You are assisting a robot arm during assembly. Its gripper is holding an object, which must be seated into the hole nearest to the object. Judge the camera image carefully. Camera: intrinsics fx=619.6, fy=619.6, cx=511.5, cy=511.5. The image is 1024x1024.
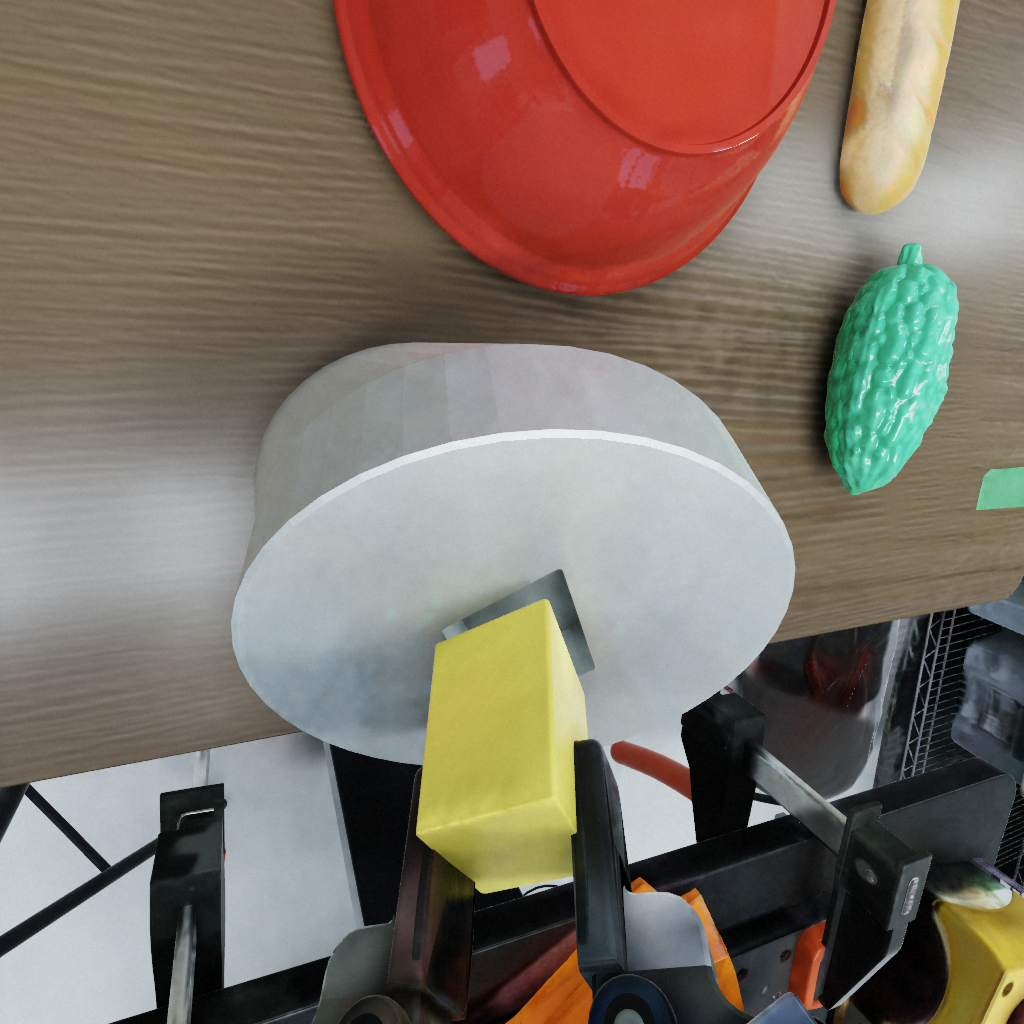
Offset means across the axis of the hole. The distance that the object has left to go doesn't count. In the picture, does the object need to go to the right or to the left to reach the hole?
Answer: It needs to go to the right.

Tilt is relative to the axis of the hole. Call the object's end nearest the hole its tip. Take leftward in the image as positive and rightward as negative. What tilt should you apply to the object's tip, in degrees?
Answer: 6°

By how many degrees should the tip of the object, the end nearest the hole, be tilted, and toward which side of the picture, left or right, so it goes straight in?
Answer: 6° to the left
